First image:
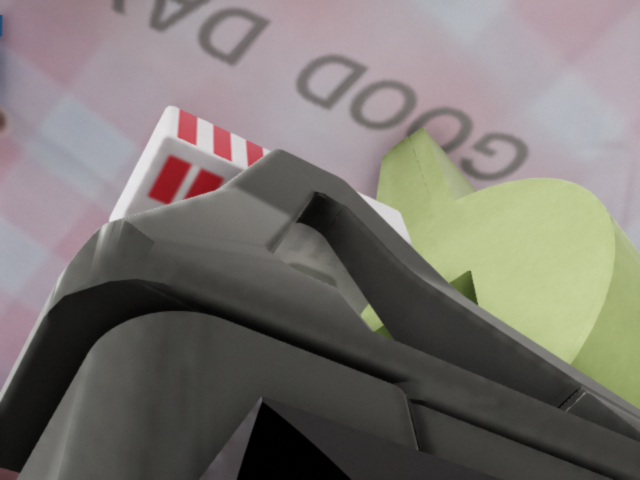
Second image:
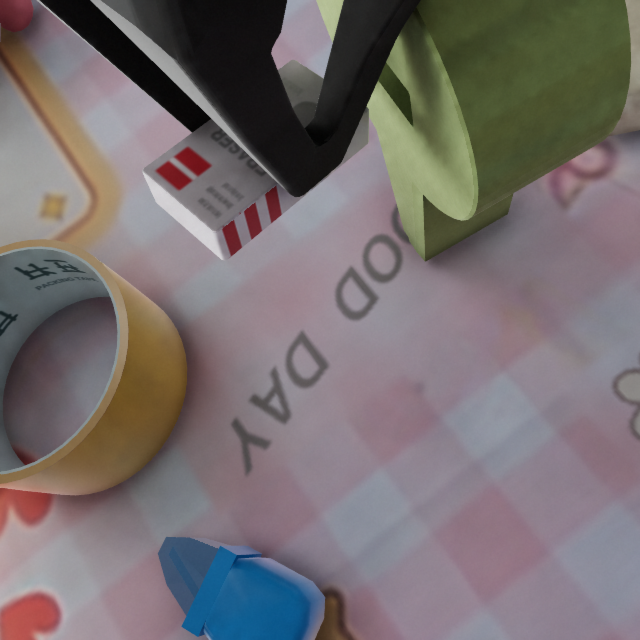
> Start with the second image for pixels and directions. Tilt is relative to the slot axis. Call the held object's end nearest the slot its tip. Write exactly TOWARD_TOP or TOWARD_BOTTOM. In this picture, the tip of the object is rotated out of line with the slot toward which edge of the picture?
TOWARD_TOP
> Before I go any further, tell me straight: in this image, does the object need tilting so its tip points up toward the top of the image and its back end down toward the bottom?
No
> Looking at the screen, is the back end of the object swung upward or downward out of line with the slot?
downward
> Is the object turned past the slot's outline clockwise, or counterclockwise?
counterclockwise
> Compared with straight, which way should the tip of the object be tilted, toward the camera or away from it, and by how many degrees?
Toward the camera, 21.0°
